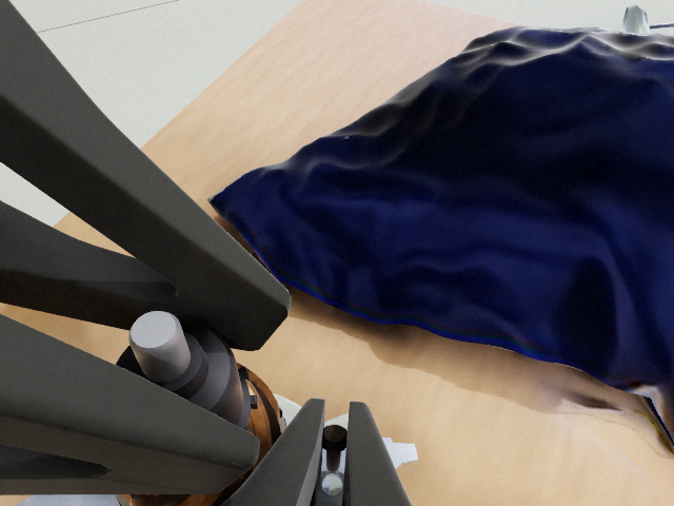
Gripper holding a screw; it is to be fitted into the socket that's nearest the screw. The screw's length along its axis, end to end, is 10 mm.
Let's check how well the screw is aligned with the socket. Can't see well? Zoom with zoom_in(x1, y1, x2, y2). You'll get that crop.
zoom_in(270, 396, 380, 506)
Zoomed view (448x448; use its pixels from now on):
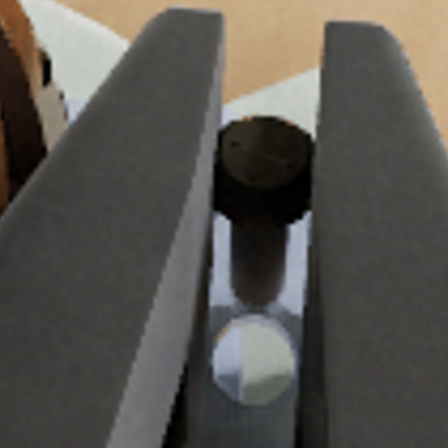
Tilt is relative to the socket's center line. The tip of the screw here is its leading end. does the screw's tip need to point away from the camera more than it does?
yes
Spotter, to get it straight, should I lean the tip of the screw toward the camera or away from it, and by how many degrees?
Away from the camera, 16°
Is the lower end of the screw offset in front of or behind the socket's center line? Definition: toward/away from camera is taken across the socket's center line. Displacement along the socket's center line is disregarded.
Behind
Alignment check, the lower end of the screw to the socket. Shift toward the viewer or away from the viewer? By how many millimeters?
Toward, 1.9 mm
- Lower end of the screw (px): (256, 286)
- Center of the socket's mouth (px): (253, 358)
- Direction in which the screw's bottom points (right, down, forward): [-0.04, 0.83, 0.56]
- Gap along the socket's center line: 4.6 mm
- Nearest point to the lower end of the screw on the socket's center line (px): (256, 326)
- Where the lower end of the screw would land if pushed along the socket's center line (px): (254, 319)
